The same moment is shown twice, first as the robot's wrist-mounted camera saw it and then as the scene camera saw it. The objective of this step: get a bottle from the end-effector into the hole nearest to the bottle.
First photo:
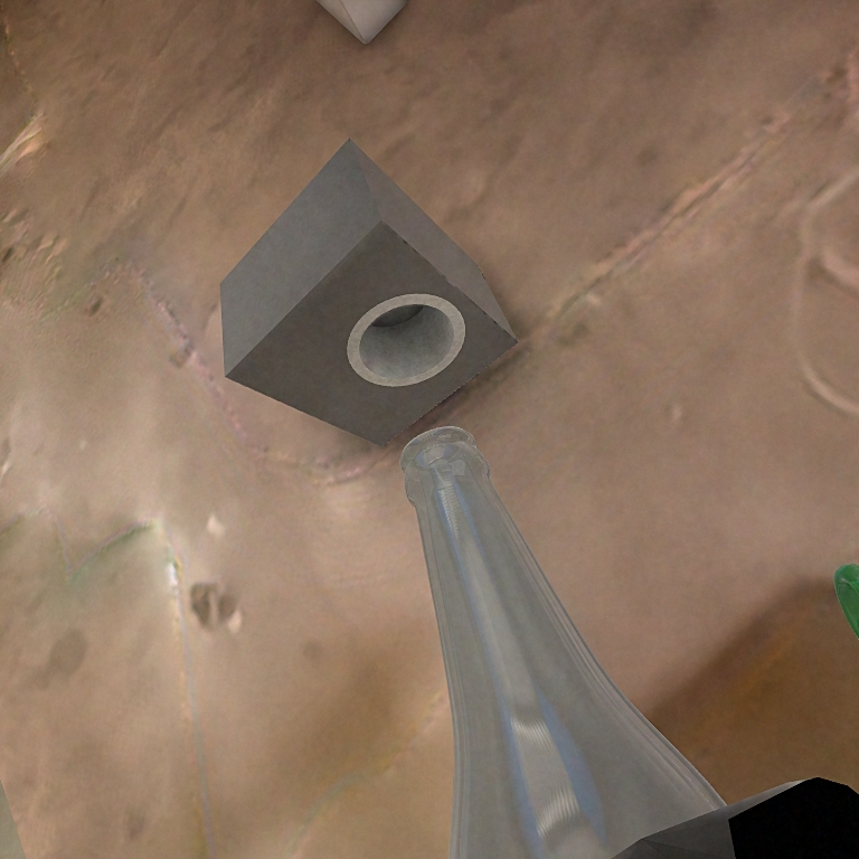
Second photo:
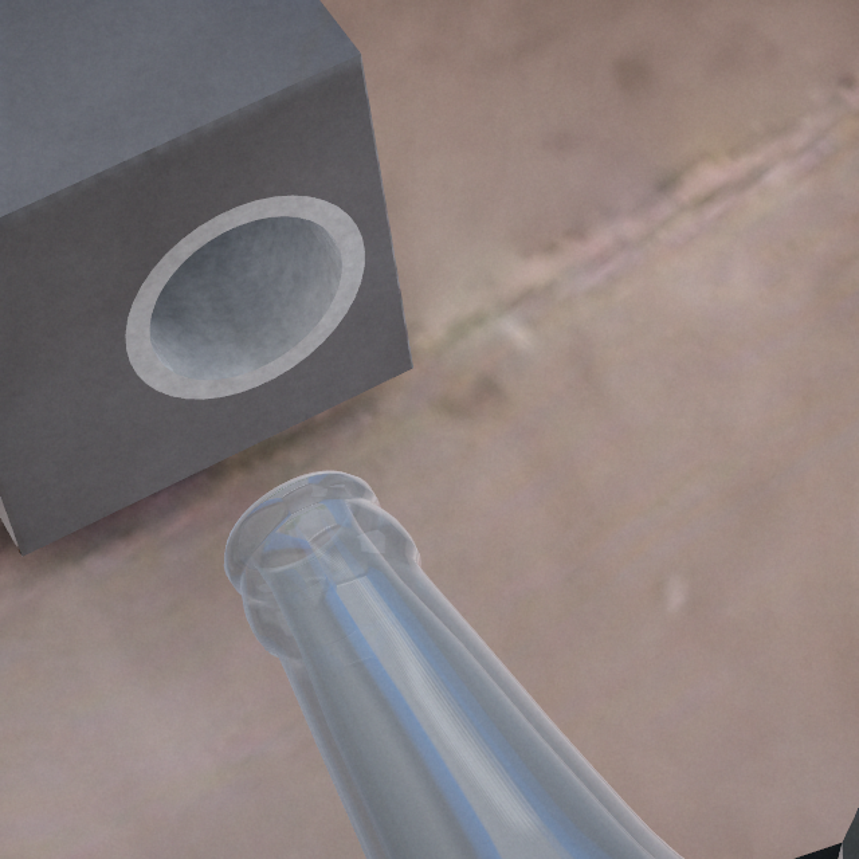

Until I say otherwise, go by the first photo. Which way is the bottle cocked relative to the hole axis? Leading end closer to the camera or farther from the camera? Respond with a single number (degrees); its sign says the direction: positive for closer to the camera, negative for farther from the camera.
+3

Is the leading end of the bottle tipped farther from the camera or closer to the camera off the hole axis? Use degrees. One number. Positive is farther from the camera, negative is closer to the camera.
-3

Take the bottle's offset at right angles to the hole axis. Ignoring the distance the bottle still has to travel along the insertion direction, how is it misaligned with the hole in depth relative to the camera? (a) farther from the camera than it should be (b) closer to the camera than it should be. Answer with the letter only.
a

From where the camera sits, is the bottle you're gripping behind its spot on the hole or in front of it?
Behind

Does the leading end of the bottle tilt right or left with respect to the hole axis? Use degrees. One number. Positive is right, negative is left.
-1
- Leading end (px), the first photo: (435, 448)
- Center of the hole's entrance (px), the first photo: (407, 343)
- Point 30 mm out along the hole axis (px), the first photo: (429, 405)
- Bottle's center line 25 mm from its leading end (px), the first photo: (458, 510)
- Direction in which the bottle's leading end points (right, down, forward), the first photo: [-0.29, -0.78, 0.55]
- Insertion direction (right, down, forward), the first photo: [-0.26, -0.77, 0.59]
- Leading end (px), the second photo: (294, 523)
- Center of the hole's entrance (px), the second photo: (247, 299)
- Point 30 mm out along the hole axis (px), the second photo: (329, 420)
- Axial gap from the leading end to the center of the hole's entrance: 34.7 mm
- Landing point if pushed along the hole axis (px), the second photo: (202, 382)
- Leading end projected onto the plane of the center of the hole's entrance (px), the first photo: (411, 377)

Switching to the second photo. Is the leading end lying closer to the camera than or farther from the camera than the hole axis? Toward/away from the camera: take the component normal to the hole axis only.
Farther

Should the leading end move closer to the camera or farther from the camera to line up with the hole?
Closer
